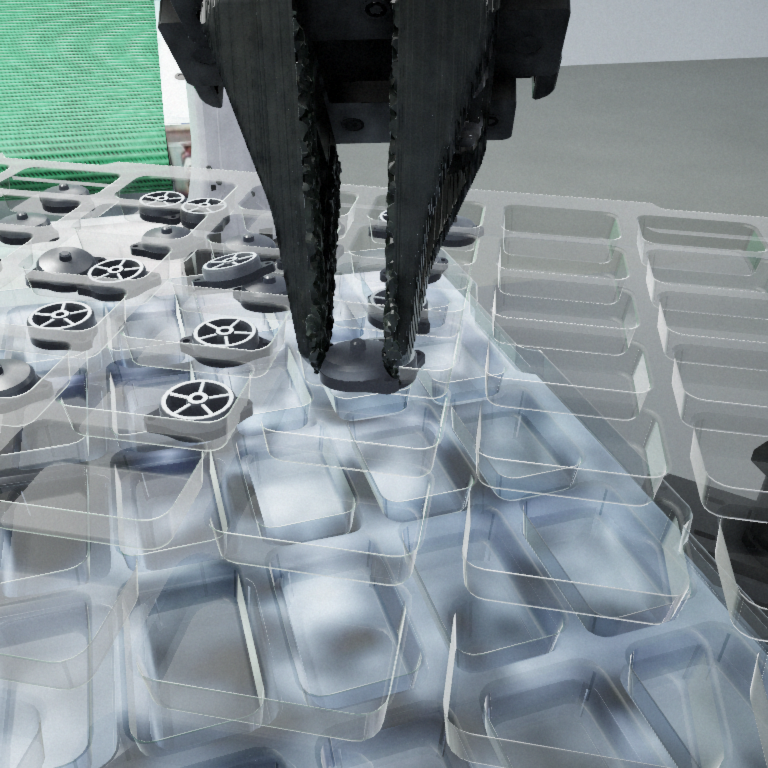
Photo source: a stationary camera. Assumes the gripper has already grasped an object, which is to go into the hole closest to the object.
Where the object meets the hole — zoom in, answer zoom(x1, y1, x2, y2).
zoom(190, 200, 510, 520)
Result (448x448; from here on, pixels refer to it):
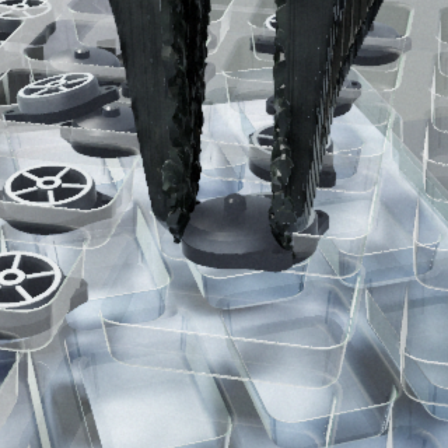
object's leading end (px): [237, 245]
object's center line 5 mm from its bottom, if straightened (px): [237, 220]
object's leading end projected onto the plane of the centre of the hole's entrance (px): [237, 273]
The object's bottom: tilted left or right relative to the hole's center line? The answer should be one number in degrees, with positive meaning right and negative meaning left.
3.5
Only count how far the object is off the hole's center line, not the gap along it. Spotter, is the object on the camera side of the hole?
No
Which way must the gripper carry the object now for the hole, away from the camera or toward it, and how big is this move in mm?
Toward the camera, 4.4 mm.
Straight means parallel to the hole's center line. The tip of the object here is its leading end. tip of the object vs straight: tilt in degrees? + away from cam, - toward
-8.3°
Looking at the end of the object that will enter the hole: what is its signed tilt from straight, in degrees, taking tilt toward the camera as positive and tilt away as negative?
8.3°
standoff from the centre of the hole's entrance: 5.7 mm
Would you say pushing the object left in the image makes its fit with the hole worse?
No
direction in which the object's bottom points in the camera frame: [0.05, 0.91, 0.42]
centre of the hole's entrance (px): [232, 287]
